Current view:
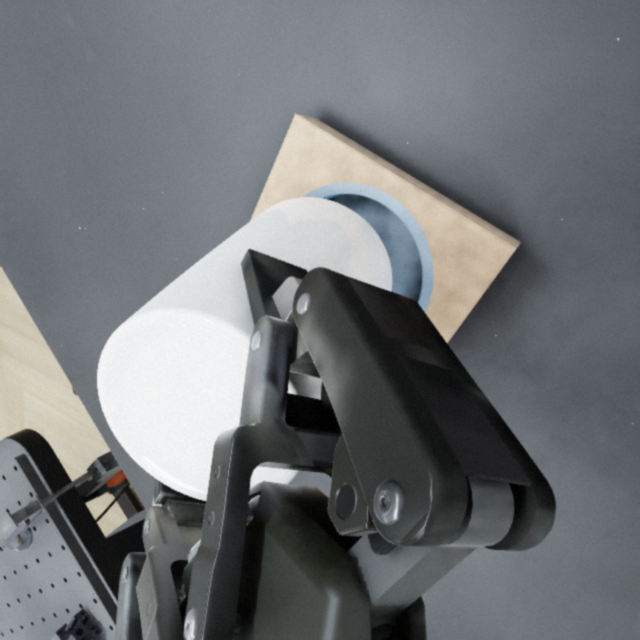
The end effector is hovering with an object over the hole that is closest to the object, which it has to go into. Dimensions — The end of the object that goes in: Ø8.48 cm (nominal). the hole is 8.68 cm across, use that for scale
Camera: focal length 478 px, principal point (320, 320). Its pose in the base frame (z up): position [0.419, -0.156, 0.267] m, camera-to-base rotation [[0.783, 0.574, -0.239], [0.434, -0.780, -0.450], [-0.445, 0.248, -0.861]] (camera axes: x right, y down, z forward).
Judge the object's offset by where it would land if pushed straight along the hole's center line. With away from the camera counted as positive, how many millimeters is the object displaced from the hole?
9.8 mm
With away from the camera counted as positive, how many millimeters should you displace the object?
-9.8 mm
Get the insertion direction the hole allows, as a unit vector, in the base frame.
[0.00, 0.00, -1.00]
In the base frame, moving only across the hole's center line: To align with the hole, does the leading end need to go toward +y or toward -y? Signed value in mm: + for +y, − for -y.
+5.0
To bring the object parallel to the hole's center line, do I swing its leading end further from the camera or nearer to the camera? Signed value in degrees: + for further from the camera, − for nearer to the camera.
-7
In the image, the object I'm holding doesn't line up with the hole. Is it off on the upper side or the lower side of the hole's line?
upper
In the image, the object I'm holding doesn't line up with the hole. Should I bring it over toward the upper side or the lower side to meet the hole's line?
lower
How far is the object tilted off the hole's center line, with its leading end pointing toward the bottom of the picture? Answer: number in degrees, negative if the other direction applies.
-12
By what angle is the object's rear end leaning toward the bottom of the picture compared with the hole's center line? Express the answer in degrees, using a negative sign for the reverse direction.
+12
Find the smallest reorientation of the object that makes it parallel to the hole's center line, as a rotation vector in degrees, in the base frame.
[-2, -14, 0]
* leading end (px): (312, 277)
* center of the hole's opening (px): (345, 274)
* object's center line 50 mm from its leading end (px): (281, 314)
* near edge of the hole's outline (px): (417, 246)
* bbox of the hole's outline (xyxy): [278, 193, 422, 348]
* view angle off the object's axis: 25 degrees
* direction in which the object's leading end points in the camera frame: [0.26, -0.40, 0.88]
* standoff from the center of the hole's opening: 18.1 mm
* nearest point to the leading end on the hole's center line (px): (331, 280)
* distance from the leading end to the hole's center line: 10.9 mm
